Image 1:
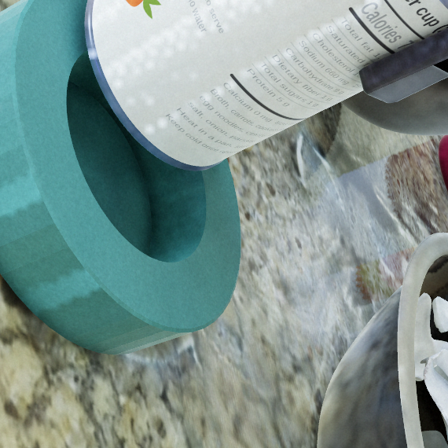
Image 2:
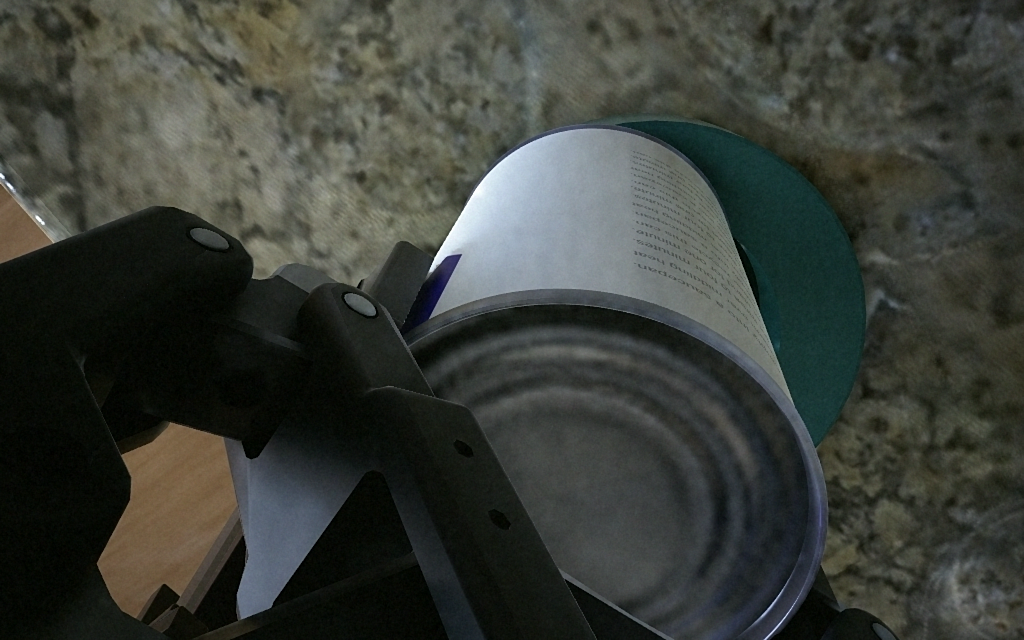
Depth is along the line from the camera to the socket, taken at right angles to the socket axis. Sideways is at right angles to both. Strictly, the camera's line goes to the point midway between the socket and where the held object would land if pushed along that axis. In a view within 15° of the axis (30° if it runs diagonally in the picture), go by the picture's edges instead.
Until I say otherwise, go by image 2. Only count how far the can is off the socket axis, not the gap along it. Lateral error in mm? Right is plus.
-9 mm
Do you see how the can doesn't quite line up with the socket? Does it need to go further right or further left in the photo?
It needs to go further right.
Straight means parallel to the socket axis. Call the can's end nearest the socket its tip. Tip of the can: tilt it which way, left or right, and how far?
6° to the left
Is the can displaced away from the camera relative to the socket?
No
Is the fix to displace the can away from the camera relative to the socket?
Yes
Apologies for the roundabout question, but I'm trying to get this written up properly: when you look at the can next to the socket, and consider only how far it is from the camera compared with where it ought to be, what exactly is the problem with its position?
It's too close to the camera
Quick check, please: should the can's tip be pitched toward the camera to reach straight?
No
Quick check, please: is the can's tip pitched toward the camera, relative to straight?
Yes
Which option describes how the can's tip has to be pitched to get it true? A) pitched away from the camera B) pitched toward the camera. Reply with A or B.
A
